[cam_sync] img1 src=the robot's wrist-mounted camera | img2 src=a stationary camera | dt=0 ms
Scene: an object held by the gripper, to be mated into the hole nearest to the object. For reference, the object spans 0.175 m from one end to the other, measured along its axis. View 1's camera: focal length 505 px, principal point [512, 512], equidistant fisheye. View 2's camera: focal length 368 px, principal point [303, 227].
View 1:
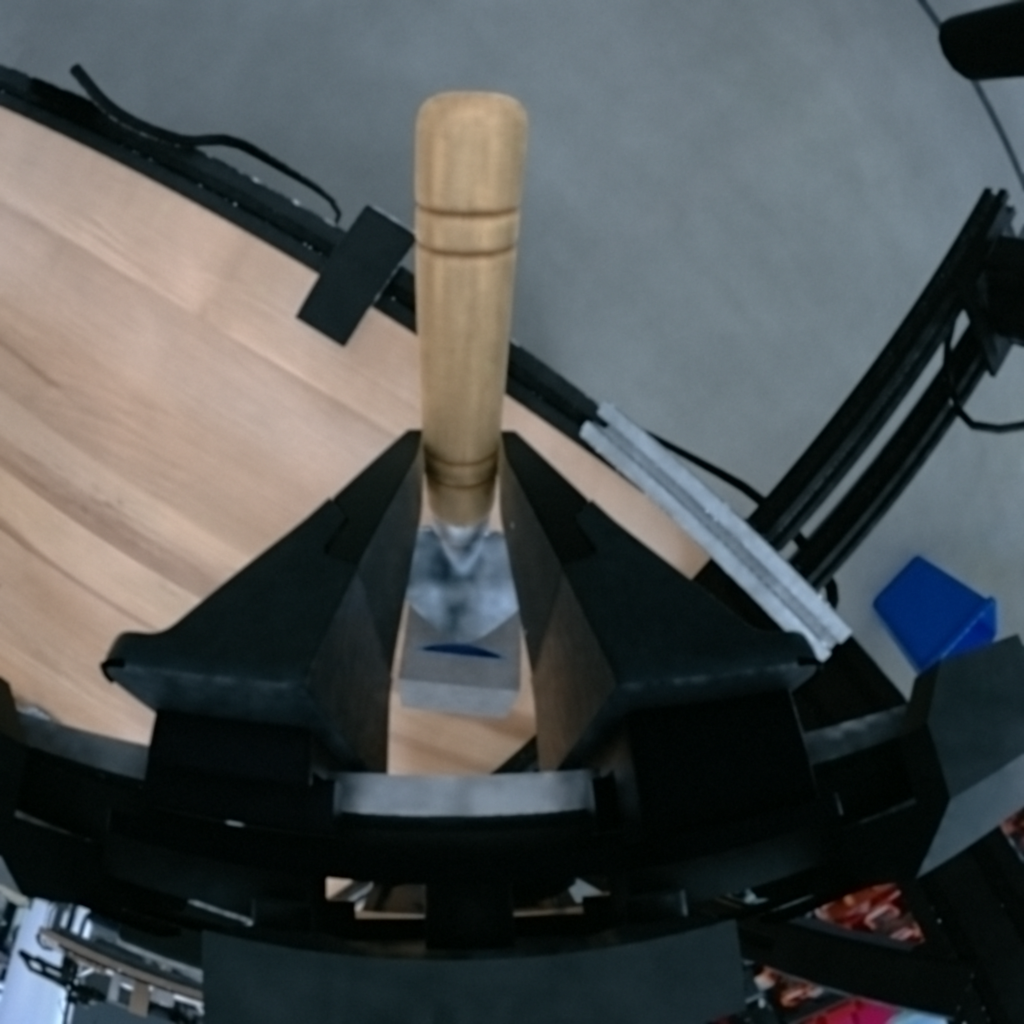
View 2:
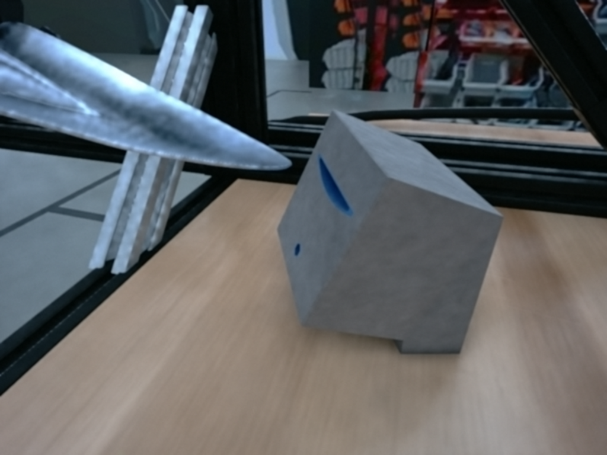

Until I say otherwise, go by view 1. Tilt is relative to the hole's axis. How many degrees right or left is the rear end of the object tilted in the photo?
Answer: 5.2° left.
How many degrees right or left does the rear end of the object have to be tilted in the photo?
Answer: 5.2° right.
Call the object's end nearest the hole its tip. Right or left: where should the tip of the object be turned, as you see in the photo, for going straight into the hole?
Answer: left
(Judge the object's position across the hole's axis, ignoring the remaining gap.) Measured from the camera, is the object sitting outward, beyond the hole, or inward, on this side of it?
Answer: Inward
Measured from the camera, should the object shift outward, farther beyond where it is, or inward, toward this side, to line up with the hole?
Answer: Outward
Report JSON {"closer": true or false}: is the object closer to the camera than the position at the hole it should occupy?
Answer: {"closer": true}
